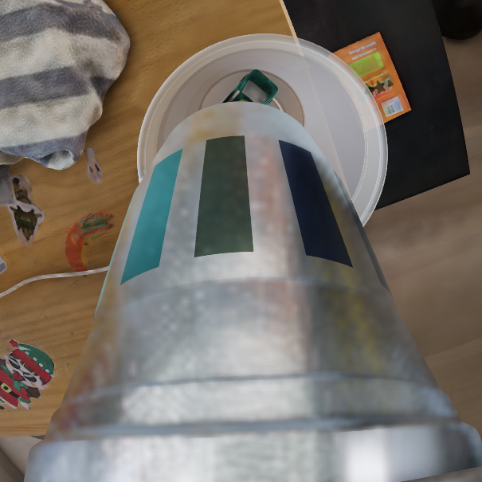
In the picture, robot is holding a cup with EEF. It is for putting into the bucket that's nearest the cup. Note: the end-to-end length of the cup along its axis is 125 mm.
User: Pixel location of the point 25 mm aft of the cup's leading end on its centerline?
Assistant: [240, 215]

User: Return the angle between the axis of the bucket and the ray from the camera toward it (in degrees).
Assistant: 14 degrees

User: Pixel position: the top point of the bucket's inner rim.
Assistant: [266, 39]

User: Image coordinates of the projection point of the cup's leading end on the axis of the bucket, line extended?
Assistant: [268, 176]

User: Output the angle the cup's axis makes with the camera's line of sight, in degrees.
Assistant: 35 degrees

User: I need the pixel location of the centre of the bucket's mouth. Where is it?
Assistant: [265, 165]

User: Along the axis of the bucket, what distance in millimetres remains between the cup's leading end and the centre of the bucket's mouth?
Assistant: Can't tell exactly when looking along the axis: roughly 8 to 26 mm. A look from the side would help.

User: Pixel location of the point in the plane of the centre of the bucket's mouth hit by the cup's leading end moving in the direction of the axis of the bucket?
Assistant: [237, 162]

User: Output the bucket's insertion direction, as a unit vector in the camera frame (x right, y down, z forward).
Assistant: [-0.03, -0.29, 0.96]

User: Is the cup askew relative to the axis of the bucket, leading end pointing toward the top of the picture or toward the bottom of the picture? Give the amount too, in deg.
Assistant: Up, 20 degrees

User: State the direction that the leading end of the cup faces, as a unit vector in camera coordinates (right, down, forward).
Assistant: [-0.06, -0.60, 0.80]

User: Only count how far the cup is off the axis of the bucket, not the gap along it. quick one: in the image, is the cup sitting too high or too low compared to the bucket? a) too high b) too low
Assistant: a

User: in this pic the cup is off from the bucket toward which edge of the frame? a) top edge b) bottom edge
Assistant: a

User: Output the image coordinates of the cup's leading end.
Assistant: [237, 173]
